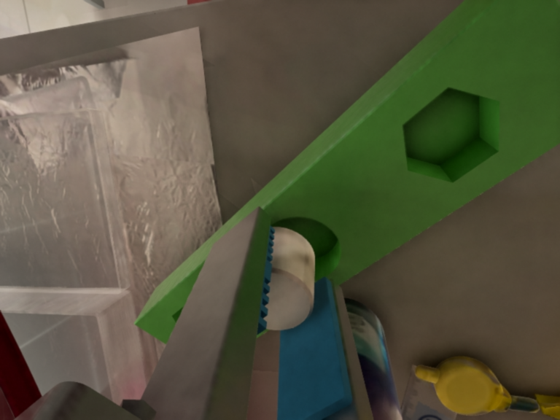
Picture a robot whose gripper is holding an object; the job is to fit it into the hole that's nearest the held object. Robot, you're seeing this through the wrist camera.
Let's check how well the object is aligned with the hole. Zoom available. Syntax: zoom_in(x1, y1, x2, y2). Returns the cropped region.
zoom_in(180, 140, 390, 350)
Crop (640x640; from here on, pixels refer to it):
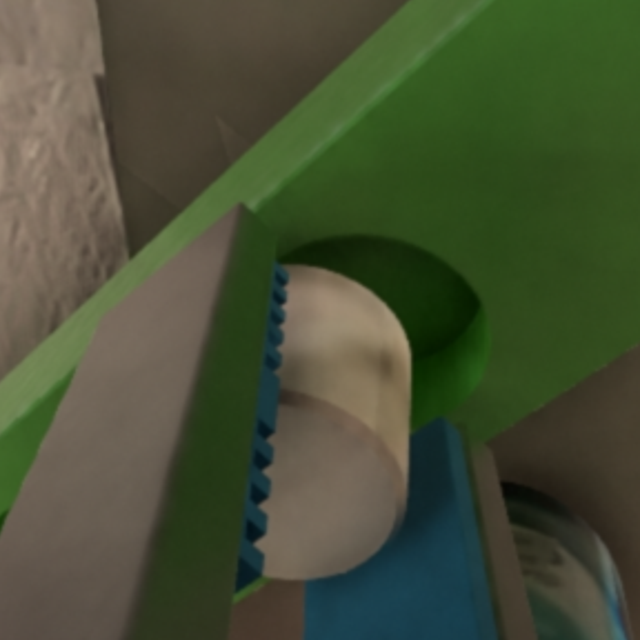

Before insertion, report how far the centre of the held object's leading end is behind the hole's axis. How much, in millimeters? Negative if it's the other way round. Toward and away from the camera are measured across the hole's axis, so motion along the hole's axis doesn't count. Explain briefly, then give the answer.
Leading end at (301, 357), hole at (366, 339)
Gap along the axis ≈ 3.4 mm
Pushed straight in, it lands at (304, 340)
Its miss has a component of 9.7 px away from the viewer
Scale that way ≈ 6.38 px/mm
Offset = 9.7 / 6.38 = 1.5 mm
Answer: 1.5

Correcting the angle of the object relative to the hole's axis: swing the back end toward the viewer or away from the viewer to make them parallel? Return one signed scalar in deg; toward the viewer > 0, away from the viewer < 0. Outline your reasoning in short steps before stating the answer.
If it were straight, the object would be seen about 39° from end-on
It's seen about 39° from end-on
Its back end leans 39 - 39 = 0°
Answer: 0
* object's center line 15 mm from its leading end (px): (286, 441)
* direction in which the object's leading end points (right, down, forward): [0.11, -0.50, 0.86]
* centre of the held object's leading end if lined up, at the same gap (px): (364, 356)
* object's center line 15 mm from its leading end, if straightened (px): (286, 442)
